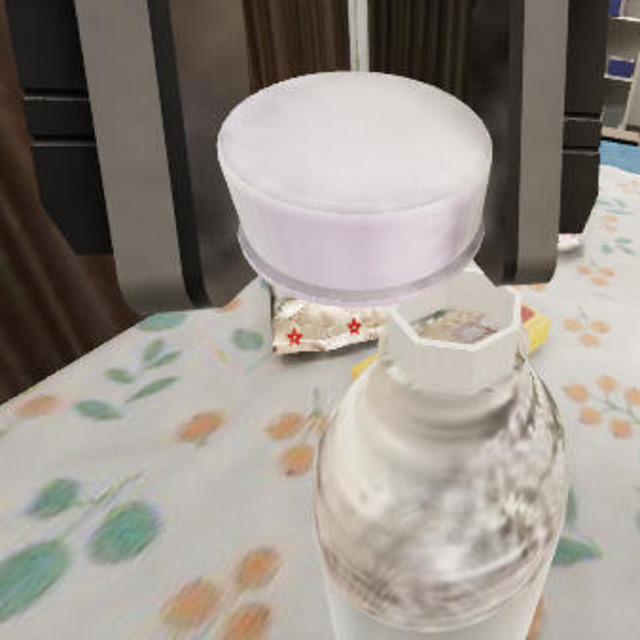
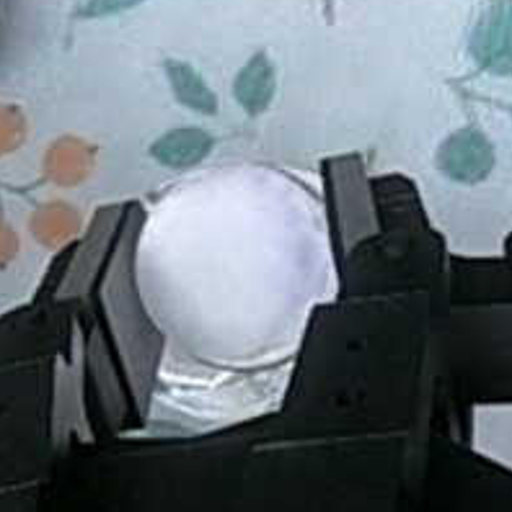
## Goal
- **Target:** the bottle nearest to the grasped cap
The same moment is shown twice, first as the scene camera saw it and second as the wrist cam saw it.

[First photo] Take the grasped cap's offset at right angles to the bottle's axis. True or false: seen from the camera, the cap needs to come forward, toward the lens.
False
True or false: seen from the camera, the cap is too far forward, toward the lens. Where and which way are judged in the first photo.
True
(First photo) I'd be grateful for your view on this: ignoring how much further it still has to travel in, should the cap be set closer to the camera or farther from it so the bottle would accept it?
farther
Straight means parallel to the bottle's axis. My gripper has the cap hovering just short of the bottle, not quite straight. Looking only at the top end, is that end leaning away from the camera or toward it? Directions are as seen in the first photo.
Toward the camera.
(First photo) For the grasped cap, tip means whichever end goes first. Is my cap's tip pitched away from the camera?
Yes.
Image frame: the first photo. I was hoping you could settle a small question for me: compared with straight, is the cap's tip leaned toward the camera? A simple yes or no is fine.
No
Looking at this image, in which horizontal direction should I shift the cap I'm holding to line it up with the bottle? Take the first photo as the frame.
To the right.
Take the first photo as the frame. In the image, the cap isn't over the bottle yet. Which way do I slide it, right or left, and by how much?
Right, 13.7 mm
